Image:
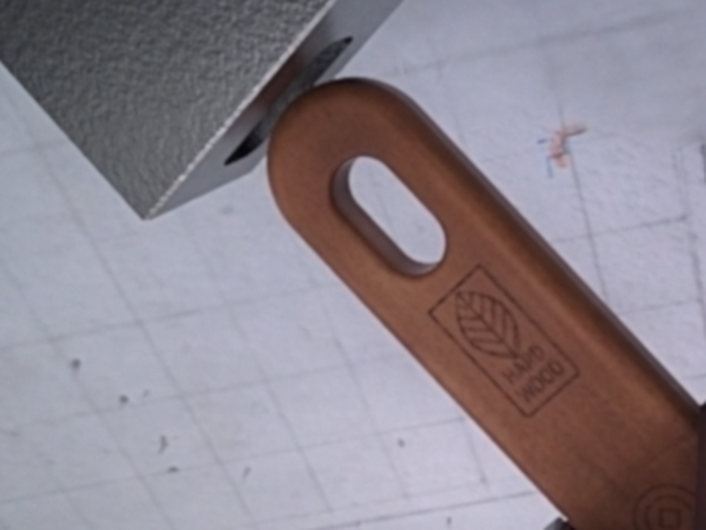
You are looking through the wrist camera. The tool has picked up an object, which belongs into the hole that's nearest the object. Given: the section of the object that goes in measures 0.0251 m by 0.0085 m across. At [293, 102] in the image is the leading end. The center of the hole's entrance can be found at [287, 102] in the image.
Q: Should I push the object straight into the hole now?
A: No. Turn the object 9.7° counterclockwise, as seen from its rear end. Shift the object 1 mm left and 2 mm towards the camera. Then push it straight in.

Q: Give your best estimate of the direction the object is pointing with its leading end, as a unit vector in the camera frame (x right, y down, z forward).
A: [-0.68, -0.73, -0.04]

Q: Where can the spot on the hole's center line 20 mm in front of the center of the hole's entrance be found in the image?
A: [384, 211]

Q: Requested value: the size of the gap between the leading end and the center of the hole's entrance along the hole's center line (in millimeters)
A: 0

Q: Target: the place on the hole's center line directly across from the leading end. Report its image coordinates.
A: [288, 103]

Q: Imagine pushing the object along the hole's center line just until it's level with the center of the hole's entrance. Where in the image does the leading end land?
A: [292, 101]
